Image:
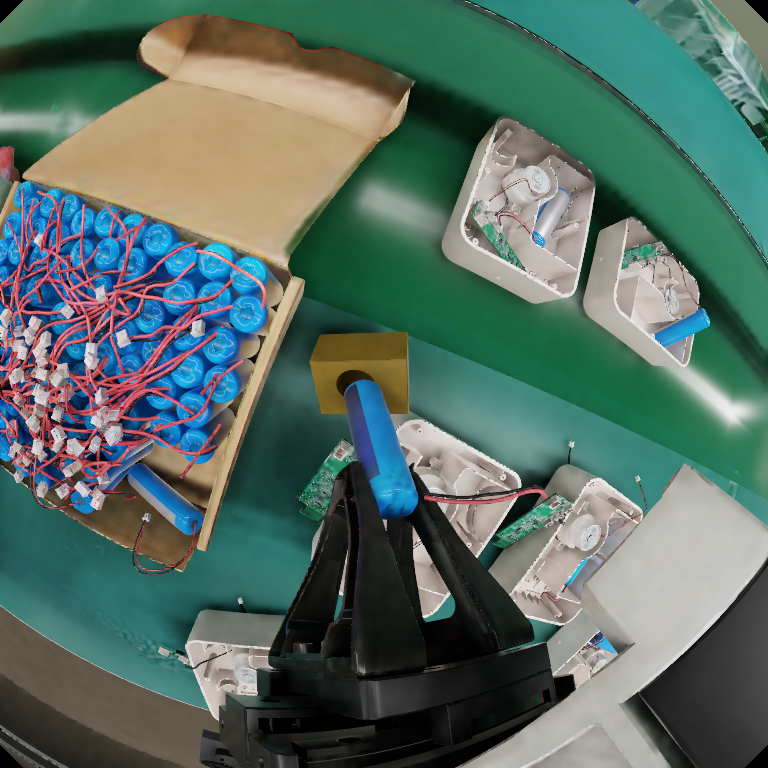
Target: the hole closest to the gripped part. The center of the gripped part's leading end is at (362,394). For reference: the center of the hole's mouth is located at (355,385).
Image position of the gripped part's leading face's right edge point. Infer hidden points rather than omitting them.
(381,395)
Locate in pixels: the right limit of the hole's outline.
(375,389)
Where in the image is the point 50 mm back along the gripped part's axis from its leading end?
(384,474)
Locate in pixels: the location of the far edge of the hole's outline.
(353,400)
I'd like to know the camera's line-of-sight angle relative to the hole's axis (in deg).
40 deg
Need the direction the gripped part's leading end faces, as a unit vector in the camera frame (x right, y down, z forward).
[-0.21, -0.57, 0.79]
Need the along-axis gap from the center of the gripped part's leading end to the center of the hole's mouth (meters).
0.0029 m
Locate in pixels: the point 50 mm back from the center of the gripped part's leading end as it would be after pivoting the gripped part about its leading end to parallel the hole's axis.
(348,479)
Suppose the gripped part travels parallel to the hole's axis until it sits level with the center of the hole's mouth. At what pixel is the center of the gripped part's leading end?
(363,390)
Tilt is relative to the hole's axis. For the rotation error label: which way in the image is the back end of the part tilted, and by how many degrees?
Right, 15°
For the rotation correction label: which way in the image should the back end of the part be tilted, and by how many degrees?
Left, 15°
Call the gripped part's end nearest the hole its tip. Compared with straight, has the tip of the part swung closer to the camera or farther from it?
farther
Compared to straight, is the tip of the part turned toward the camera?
No
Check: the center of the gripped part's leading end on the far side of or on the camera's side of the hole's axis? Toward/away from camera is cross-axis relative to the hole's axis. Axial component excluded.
Far side
